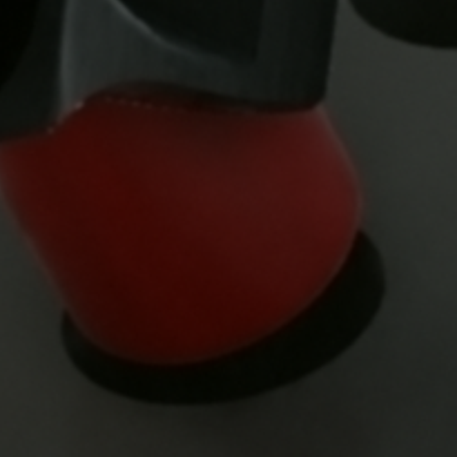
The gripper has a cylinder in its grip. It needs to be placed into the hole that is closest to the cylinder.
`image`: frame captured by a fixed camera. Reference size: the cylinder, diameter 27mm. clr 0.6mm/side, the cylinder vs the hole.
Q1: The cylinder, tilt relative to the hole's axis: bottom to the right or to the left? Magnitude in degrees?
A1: 12° right

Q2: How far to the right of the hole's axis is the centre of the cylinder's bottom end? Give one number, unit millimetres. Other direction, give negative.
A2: +1

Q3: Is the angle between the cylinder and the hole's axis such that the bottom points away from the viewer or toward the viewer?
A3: Away

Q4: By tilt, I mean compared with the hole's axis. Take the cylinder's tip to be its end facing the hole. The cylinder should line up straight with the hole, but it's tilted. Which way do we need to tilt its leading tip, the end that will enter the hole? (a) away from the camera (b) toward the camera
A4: b
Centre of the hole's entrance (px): (223, 301)
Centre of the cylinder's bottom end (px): (217, 250)
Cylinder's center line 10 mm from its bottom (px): (172, 171)
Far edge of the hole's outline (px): (201, 209)
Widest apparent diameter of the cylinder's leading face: 318 px
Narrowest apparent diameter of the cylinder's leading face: 205 px
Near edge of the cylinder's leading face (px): (245, 353)
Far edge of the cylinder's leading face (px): (190, 151)
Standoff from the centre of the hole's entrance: 5 mm
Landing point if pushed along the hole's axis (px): (229, 301)
